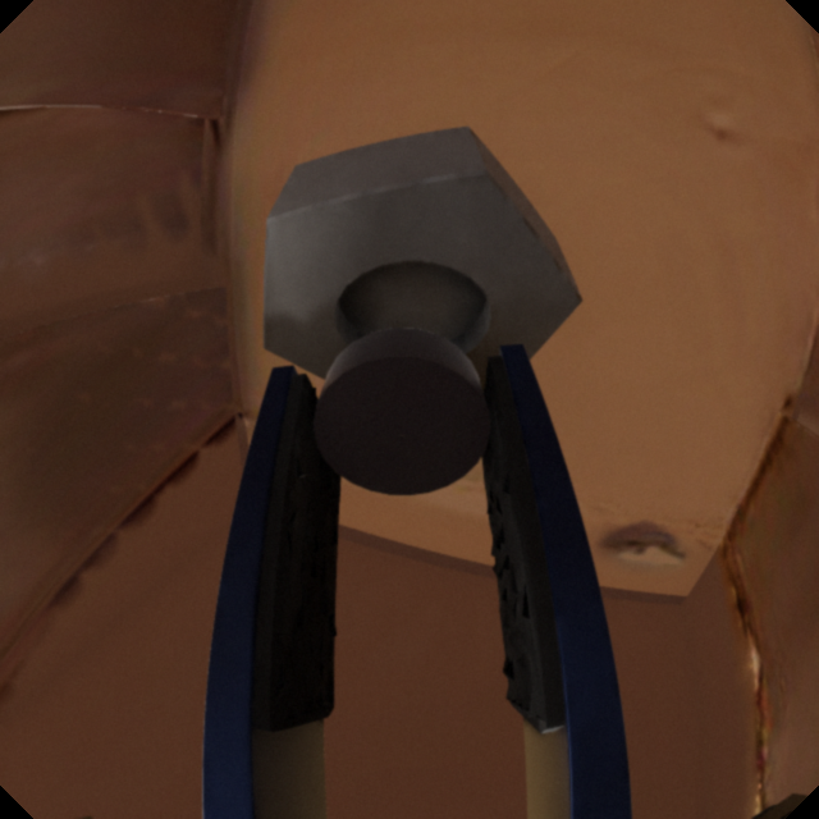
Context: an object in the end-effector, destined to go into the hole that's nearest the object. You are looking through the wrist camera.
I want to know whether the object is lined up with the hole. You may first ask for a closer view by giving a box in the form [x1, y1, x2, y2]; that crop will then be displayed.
[210, 200, 570, 560]
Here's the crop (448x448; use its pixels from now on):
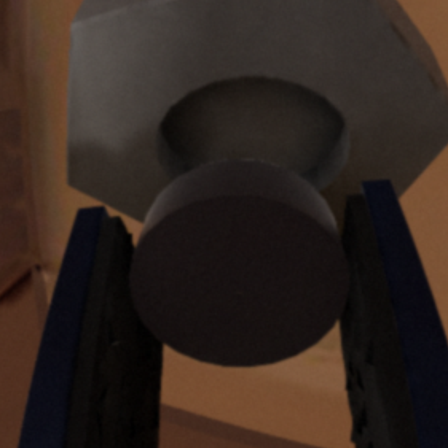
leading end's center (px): [240, 246]
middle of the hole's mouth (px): [252, 152]
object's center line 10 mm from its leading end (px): [238, 291]
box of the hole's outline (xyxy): [154, 76, 350, 209]
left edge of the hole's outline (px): [155, 153]
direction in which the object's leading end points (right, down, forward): [0.00, -0.59, 0.81]
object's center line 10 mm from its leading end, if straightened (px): [239, 310]
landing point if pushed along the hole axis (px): [241, 151]

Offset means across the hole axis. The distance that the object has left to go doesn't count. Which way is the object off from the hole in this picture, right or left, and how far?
Left, 1.9 mm

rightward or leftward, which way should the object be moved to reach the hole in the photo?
rightward

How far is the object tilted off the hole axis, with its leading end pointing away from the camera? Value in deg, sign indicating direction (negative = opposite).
+24.1

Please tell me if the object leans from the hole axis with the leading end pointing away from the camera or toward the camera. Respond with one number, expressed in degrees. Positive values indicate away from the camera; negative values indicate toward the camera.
+24.1

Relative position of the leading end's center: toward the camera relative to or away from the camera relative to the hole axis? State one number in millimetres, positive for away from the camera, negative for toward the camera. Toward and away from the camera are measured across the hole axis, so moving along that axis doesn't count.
-0.2
